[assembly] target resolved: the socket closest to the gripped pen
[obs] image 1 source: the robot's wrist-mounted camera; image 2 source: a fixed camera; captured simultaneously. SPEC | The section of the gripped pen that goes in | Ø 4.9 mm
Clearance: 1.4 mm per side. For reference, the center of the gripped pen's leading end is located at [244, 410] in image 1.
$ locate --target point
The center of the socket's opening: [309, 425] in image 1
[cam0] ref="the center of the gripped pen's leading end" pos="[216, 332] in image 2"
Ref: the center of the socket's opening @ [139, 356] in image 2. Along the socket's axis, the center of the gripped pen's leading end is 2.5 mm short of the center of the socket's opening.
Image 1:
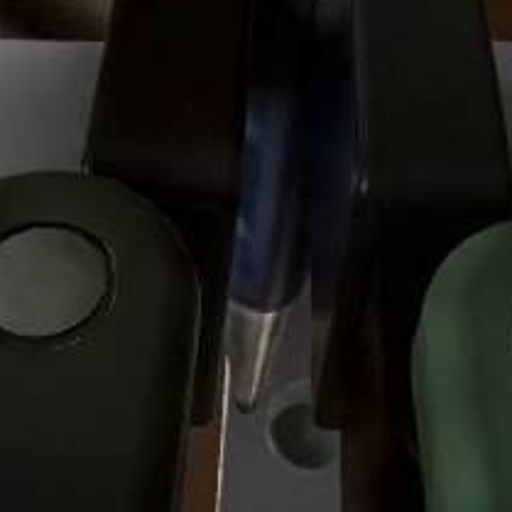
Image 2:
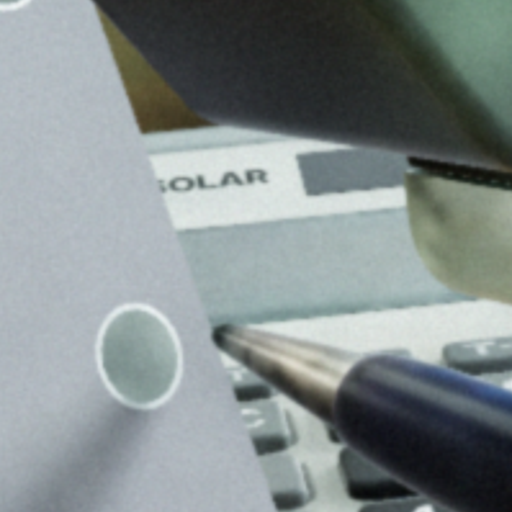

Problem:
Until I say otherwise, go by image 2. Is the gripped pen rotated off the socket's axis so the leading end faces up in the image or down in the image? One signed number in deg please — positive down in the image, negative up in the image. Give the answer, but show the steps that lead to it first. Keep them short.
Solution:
Leading end at [216, 332]
20 mm back along its center line: [390, 410]
If it were straight, that would be at [375, 289]
The difference has a component of 120.9 px down in the image
At about 13.07 px/mm, that's 120.9 / 13.07 = 9.3 mm
Its back end leans asin(9.3 / 20) = 28° that way, so its leading end points up in the image
Answer: -28
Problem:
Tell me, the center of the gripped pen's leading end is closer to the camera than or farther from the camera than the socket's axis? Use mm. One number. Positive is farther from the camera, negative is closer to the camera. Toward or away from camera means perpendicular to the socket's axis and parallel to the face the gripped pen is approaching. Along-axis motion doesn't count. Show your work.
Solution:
Leading end at [216, 332], socket at [139, 356]
Gap along the axis ≈ 2.5 mm
Pushed straight in, it lands at [197, 337]
Its miss has a component of 60.7 px farther from the camera
Scale that way ≈ 9.56 px/mm
Offset = 60.7 / 9.56 = 6.3 mm
Answer: 6.3
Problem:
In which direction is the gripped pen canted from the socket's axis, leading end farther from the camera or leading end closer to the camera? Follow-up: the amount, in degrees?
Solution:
1° closer
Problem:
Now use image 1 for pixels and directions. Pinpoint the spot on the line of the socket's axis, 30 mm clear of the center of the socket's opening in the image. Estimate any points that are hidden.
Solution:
[333, 354]
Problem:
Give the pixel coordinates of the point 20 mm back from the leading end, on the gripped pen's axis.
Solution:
[264, 257]
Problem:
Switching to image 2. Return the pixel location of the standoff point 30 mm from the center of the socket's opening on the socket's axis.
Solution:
[381, 290]
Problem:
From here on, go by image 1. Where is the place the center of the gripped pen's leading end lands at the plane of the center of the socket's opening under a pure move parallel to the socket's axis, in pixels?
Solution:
[244, 415]
